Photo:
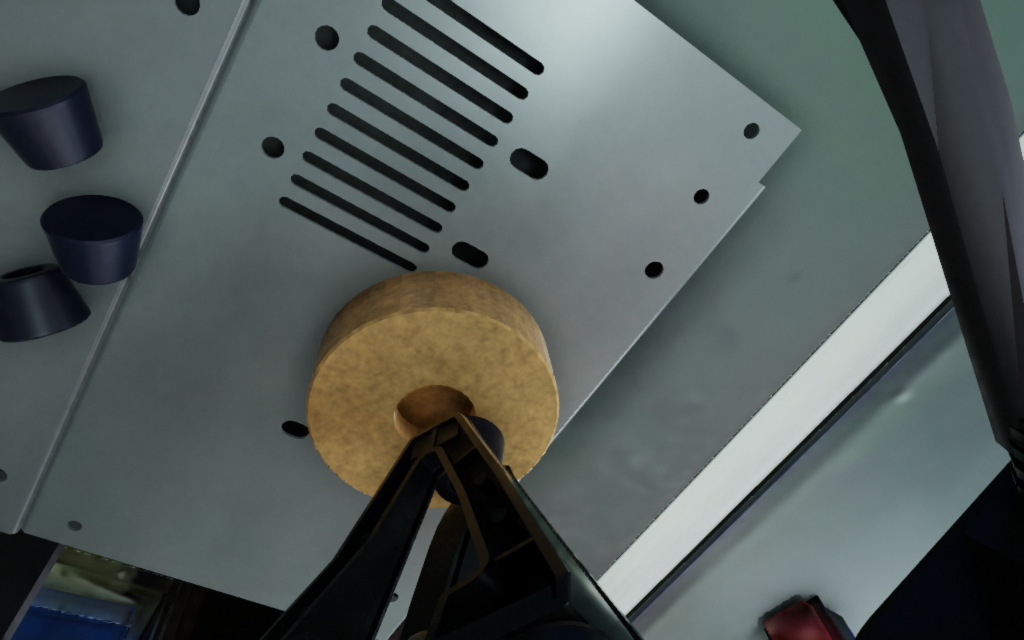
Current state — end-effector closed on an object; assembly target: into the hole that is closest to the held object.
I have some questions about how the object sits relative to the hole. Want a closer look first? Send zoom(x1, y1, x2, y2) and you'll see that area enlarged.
zoom(330, 290, 580, 540)
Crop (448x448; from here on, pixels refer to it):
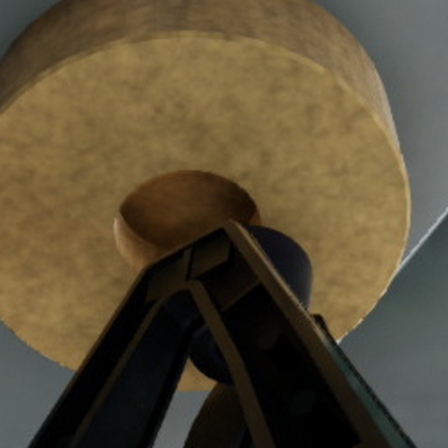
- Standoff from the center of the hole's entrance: 7.1 mm
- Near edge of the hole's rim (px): (185, 170)
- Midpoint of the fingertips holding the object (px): (241, 300)

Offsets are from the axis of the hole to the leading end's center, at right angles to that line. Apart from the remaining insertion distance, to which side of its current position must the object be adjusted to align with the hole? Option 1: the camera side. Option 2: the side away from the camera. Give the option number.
1

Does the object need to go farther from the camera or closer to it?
Closer to the camera, by 2.6 mm.
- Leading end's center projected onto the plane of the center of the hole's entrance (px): (240, 243)
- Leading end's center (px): (242, 277)
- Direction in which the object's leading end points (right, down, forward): [-0.08, -0.52, 0.85]
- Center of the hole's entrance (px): (188, 230)
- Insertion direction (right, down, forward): [-0.10, -0.50, 0.86]
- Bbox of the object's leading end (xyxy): [172, 222, 313, 329]

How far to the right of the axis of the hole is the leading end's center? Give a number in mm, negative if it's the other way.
7.0
